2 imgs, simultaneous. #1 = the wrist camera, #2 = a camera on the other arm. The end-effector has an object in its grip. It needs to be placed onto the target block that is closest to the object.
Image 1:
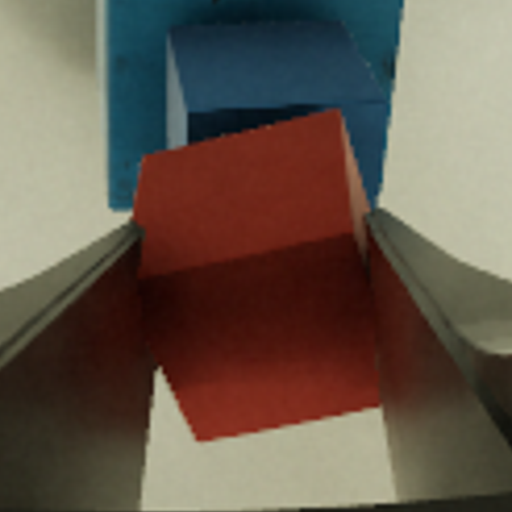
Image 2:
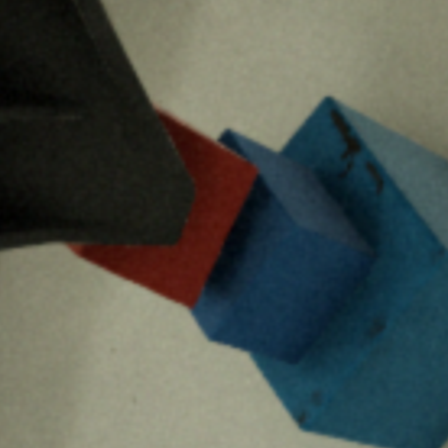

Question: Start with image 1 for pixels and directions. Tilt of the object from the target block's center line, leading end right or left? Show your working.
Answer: Leading end at [268, 214]
20 mm back along its center line: [268, 303]
If it were straight, that would be at [295, 300]
The difference has a component of 26.5 px left
At about 7.82 px/mm, that's 26.5 / 7.82 = 3.4 mm
Its tail end leans asin(3.4 / 20) = 10° that way, so its leading end points right
Answer: right
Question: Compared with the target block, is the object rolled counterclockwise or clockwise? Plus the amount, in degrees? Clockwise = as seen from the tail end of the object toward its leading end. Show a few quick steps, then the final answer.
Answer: Across its leading end, its midline runs from [174, 235] to [364, 190]
Matched to the target block, that would run from [169, 210] to [367, 216]
So it's rolled about 18° counterclockwise
Answer: counterclockwise, 18°
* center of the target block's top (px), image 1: [285, 192]
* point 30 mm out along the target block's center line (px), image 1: [330, 321]
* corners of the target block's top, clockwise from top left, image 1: [185, 109], [390, 99], [373, 263], [185, 278]
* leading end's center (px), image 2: [190, 214]
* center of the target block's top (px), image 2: [214, 231]
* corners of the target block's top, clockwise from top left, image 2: [226, 125], [296, 225], [206, 342], [140, 237]
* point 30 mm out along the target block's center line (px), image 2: [111, 188]
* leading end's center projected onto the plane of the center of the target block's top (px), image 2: [206, 221]
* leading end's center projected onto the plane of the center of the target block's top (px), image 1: [262, 195]
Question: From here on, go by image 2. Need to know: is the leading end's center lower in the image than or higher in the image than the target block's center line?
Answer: higher
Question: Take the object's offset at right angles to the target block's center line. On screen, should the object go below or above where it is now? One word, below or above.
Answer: below
